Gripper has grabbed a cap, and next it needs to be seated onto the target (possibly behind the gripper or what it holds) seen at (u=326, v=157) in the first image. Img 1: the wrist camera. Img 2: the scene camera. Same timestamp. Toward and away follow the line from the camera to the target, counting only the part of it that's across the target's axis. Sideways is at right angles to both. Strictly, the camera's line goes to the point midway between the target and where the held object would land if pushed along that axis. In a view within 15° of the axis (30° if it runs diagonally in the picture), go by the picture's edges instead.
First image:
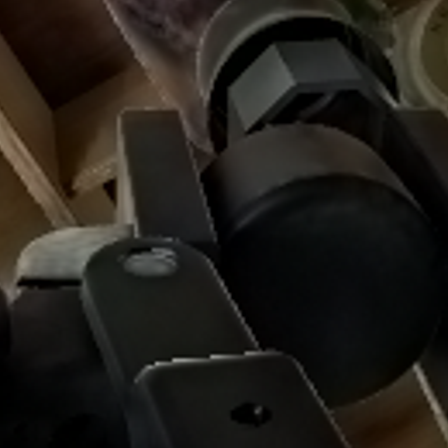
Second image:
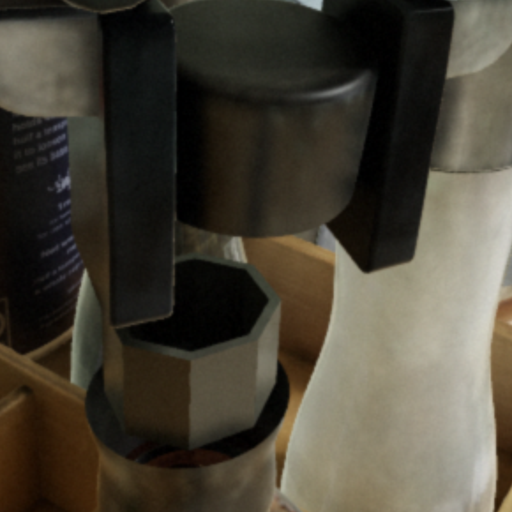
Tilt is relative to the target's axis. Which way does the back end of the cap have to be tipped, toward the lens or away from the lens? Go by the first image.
Away from the lens

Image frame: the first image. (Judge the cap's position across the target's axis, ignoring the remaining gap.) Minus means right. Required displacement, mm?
-8 mm

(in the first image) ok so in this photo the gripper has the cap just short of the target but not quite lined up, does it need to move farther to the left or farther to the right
farther to the right
